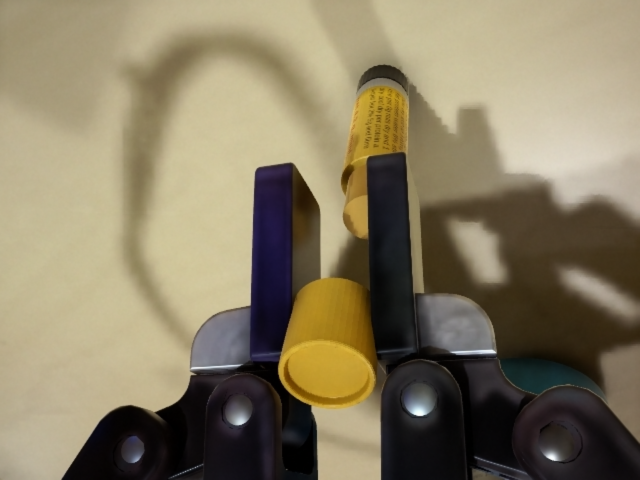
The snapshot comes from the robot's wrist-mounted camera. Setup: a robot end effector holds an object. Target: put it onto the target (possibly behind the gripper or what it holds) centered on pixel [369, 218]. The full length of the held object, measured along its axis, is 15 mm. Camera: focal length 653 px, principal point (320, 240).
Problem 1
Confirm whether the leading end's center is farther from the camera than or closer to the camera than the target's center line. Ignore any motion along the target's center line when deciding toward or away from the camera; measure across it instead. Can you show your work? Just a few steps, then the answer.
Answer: Leading end at (337, 310), target at (369, 218)
Gap along the axis ≈ 30.9 mm
Pushed straight on, it lands at (351, 209)
Its miss has a component of 6.6 px closer to the camera
Scale that way ≈ 3.88 px/mm
Offset = 6.6 / 3.88 = 1.7 mm
Answer: closer

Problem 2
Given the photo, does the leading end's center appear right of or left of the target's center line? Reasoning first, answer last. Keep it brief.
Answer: Leading end at (337, 310), target at (369, 218)
Gap along the axis ≈ 30.9 mm
Pushed straight on, it lands at (351, 209)
Its miss has a component of 19.0 px left
Scale that way ≈ 4.75 px/mm
Offset = 19.0 / 4.75 = 4.0 mm
Answer: left

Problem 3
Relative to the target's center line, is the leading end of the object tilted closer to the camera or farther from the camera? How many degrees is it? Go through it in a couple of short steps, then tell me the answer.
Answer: If it were straight, the object would be seen about 44° from end-on
It's seen about 43° from end-on
Its tail end leans 44 - 43 = 1° closer to the camera, so its leading end points farther from the camera
Answer: farther, 1°

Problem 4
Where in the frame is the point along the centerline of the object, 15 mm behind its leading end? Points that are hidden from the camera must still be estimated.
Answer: (326, 376)

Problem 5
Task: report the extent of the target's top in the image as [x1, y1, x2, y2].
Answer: [343, 195, 397, 239]

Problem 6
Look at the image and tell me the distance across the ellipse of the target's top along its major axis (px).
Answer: 55 px

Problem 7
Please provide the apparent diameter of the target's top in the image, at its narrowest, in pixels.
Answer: 44 px

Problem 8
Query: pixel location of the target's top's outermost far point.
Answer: (367, 239)

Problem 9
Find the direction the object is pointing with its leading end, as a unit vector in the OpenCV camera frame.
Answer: [0.13, -0.59, 0.80]

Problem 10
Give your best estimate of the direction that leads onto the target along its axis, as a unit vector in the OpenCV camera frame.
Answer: [0.12, -0.60, 0.79]

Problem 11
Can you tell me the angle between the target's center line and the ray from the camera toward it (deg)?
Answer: 35°

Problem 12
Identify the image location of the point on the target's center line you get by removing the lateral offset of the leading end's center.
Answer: (359, 320)

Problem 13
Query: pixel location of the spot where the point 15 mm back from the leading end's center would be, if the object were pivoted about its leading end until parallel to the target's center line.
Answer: (327, 377)
